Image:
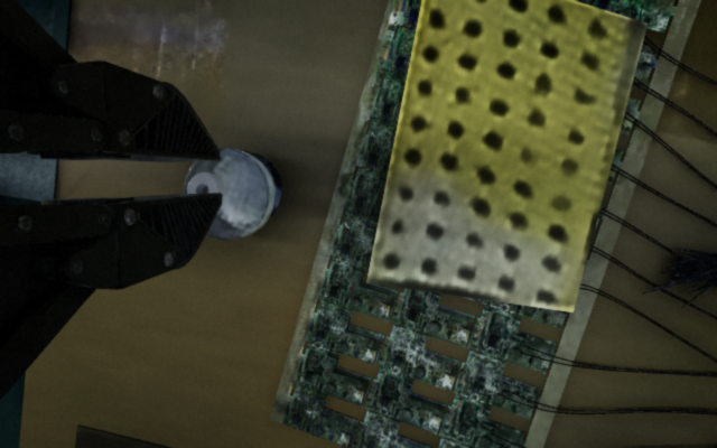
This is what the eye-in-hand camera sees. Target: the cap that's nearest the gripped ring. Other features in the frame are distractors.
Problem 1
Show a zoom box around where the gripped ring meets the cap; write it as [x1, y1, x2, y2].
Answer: [130, 40, 360, 270]
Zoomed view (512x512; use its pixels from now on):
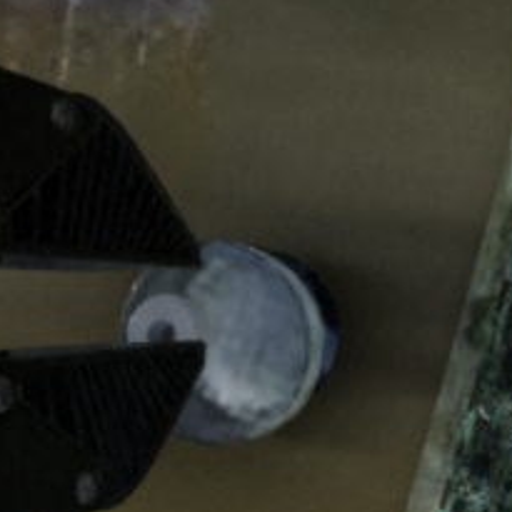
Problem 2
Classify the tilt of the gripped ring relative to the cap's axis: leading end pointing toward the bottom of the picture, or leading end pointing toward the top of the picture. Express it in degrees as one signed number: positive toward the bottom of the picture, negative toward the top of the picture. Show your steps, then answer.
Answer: Leading end at [175, 337]
10 mm back along its center line: [147, 332]
If it were straight, that would be at [149, 337]
The difference has a component of 4.5 px toward the top of the picture
At about 5.45 px/mm, that's 4.5 / 5.45 = 0.8 mm
Its rear end leans asin(0.8 / 10) = 5° that way, so its leading end points toward the bottom of the picture
Answer: 5
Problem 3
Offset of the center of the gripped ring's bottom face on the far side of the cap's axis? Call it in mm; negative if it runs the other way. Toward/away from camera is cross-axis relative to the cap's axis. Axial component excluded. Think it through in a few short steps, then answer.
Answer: Leading end at [175, 337], cap at [211, 343]
Gap along the axis ≈ 31.5 mm
Pushed straight on, it lands at [243, 339]
Its miss has a component of 31.7 px to the near side
Scale that way ≈ 4.2 px/mm
Offset = 31.7 / 4.2 = 7.5 mm
Answer: -7.5
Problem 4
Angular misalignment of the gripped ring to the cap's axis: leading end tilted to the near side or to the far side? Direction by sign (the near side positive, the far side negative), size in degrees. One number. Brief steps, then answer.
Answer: Leading end at [175, 337]
10 mm back along its center line: [147, 332]
If it were straight, that would be at [149, 337]
The difference has a component of 2.3 px to the far side
At about 5.07 px/mm, that's 2.3 / 5.07 = 0.5 mm
Its rear end leans asin(0.5 / 10) = 3° that way, so its leading end points to the near side
Answer: 3
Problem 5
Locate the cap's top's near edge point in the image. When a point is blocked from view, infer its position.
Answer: [310, 345]
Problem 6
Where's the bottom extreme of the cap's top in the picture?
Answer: [211, 446]
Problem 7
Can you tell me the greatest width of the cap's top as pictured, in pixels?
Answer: 206 px
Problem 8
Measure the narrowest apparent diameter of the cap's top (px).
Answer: 192 px
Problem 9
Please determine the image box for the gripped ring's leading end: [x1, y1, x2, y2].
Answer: [138, 297, 213, 378]
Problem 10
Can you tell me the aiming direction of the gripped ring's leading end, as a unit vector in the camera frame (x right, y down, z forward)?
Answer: [0.20, 0.03, 0.98]
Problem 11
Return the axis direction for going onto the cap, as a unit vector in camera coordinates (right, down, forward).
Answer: [0.16, -0.06, 0.99]
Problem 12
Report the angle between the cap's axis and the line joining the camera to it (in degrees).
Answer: 25°
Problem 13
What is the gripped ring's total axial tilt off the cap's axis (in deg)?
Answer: 5°
